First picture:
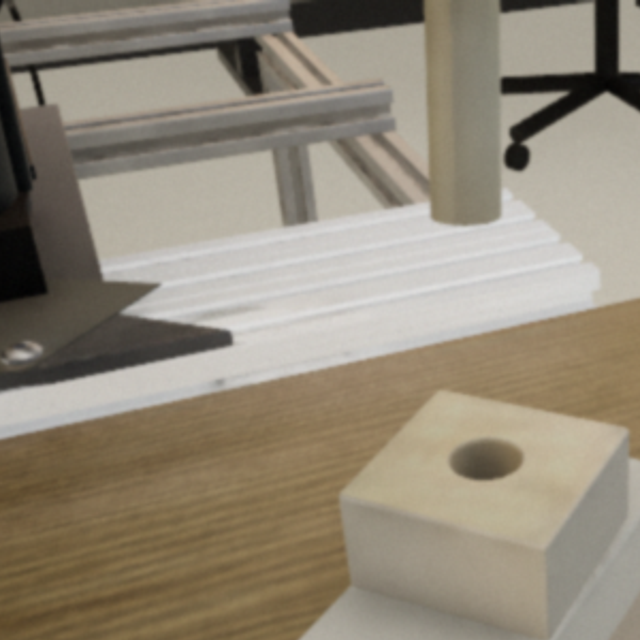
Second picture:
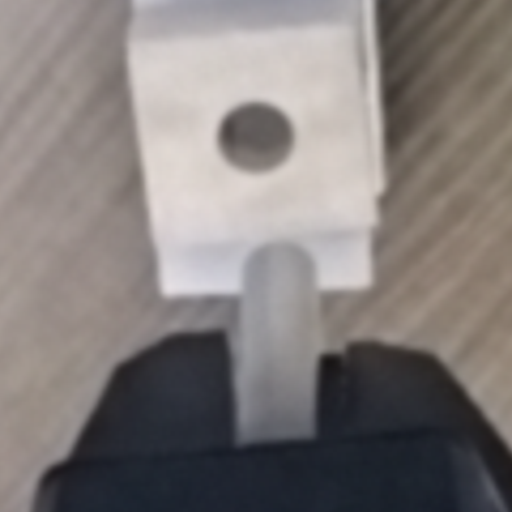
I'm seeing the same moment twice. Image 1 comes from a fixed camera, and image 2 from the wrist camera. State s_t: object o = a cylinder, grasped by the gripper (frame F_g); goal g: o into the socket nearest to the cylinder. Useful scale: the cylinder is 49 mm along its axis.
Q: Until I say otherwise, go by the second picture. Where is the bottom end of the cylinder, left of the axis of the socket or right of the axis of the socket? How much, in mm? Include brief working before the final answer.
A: Leading end at (279, 273), socket at (256, 138)
Gap along the axis ≈ 32.6 mm
Pushed straight in, it lands at (281, 164)
Its miss has a component of 25.9 px right
Scale that way ≈ 7.71 px/mm
Offset = 25.9 / 7.71 = 3.4 mm
Answer: 3.4 mm right

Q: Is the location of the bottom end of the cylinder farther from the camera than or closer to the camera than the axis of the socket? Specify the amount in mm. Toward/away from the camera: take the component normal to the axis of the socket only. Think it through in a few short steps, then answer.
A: The second picture: leading end at (279, 273), socket at (256, 138)
The first picture: leading end at (465, 216), socket at (486, 458)
Let g be the gap along the axis, d the offset away from the second picture's camera, and s the offset to the right in the second picture
s ≈ 3.4 mm
In the second picture it looks 15.3 mm out along the axis: 0.37 g + 0.93 d - 0.02 s = 15.3
In the first picture it looks 29.9 mm out along the axis: 0.83 g + 0.44 d + 0.33 s = 29.9
Solving: g = 32.8 mm, d = 3.5 mm
Answer: 3.5 mm farther

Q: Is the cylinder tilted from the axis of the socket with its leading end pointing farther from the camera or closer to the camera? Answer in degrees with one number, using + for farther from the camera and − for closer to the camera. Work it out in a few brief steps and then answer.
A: Leading end at (279, 273)
30 mm back along its center line: (285, 433)
If it were straight, that would be at (276, 402)
The difference has a component of 31.5 px farther from the camera
At about 8.53 px/mm, that's 31.5 / 8.53 = 3.7 mm
Its back end leans asin(3.7 / 30) = 7° that way, so its leading end points closer to the camera
Answer: -7
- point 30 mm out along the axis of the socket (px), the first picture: (473, 251)
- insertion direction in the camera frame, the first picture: [0.02, 0.87, 0.50]
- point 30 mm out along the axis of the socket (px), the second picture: (251, 235)
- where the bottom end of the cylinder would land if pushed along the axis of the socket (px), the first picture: (480, 438)

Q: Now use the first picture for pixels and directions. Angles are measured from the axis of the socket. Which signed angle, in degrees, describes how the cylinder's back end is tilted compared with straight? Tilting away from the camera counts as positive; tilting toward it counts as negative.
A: +7°

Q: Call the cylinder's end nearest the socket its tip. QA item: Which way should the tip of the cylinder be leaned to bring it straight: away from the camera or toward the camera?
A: The tip should be leaned 7° away from the camera.

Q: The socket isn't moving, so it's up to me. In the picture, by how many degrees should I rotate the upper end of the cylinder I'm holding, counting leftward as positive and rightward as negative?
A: 3°

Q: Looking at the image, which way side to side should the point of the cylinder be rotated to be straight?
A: Right
